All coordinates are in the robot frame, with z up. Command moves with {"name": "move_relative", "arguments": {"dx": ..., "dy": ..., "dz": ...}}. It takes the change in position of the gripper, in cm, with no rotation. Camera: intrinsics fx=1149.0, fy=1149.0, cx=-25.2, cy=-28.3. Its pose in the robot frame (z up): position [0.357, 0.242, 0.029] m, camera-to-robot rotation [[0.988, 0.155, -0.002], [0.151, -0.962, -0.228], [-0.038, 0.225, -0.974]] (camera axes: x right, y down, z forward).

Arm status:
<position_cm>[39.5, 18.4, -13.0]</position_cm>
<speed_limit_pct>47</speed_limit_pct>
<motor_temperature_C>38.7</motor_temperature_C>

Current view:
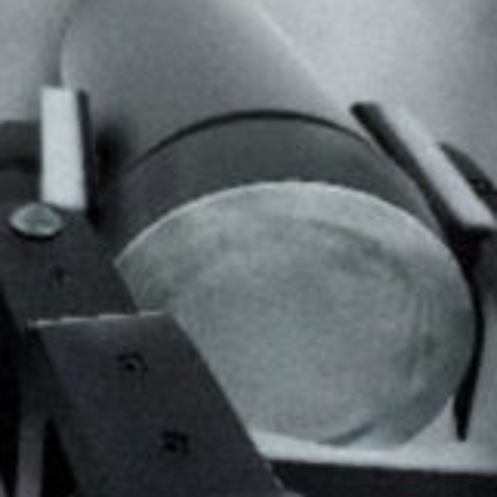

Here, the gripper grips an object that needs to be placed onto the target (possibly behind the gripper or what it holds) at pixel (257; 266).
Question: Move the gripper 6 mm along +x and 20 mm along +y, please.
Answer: {"name": "move_relative", "arguments": {"dx": 0.6, "dy": 2.0, "dz": 0.0}}
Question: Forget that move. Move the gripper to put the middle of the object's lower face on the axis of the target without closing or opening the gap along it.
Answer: {"name": "move_relative", "arguments": {"dx": 0.1, "dy": -0.2, "dz": 0.0}}
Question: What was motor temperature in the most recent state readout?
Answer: 38.7 C
